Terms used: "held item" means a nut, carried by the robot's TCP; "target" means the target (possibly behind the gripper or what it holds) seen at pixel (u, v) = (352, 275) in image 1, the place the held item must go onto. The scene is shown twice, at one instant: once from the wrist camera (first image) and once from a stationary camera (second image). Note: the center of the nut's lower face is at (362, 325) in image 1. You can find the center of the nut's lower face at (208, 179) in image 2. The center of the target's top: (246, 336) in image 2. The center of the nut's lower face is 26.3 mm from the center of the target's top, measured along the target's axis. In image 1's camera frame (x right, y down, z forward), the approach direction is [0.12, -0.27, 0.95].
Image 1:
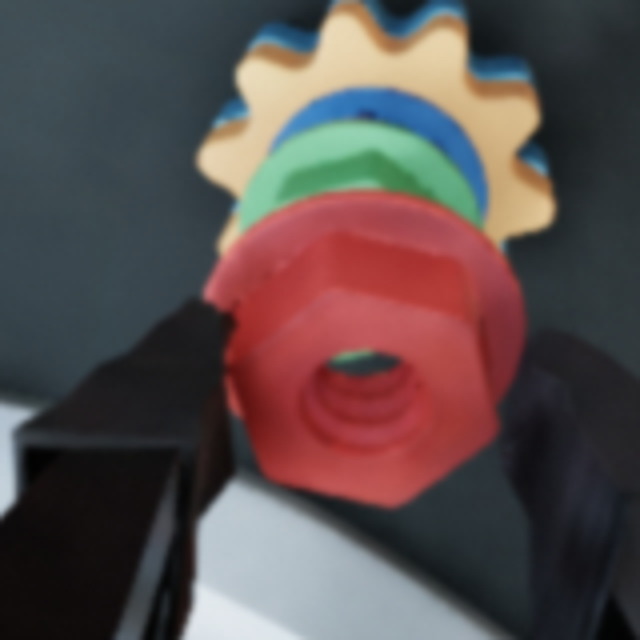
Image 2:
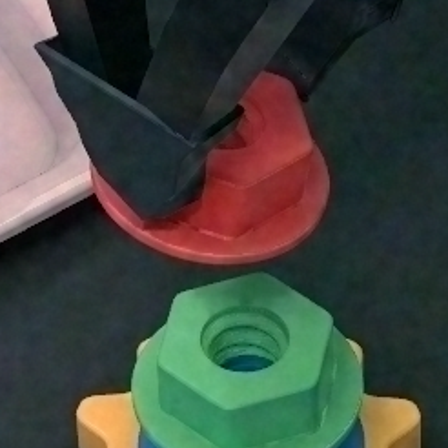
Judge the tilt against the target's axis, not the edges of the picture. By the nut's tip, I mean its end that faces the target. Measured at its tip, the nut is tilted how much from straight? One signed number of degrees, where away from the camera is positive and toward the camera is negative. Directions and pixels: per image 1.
-6°
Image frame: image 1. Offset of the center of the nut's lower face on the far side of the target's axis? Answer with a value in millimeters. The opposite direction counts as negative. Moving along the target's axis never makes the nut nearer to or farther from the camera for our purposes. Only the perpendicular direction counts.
-8
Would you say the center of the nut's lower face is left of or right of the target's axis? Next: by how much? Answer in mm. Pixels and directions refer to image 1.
2 mm right
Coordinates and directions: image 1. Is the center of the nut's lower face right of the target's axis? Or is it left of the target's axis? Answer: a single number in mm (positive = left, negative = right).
-2
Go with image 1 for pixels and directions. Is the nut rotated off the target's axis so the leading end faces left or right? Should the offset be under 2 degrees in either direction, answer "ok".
Left
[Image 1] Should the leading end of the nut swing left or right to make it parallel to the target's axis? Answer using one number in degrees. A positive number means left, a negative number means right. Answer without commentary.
-8
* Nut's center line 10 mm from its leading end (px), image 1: (364, 387)
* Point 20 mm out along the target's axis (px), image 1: (335, 356)
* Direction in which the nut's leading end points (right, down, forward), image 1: [0.01, -0.40, 0.92]
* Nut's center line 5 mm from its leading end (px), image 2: (213, 154)
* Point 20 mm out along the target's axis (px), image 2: (243, 245)
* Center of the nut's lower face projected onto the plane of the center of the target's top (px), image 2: (213, 300)
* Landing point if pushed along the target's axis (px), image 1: (380, 221)
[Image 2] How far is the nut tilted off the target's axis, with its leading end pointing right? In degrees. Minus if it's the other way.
-10
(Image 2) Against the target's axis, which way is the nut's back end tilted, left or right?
Right
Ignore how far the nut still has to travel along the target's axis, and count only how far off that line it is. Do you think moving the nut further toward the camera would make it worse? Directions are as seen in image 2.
No
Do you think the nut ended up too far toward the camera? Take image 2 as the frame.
No
